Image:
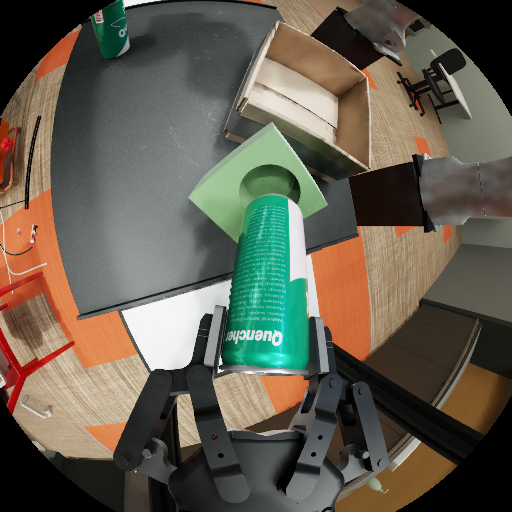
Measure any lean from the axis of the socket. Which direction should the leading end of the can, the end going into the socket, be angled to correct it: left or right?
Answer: left

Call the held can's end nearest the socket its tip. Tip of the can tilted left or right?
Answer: Right

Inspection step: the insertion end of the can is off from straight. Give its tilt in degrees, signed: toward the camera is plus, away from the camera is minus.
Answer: 11°

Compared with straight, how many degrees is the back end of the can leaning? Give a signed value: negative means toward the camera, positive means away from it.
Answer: +11°

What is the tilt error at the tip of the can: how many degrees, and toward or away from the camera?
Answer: 11° toward the camera

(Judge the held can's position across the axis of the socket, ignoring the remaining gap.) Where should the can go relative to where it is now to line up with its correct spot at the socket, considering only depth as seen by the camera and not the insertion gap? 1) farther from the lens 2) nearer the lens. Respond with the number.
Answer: 2

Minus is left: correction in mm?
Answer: -1.9 mm
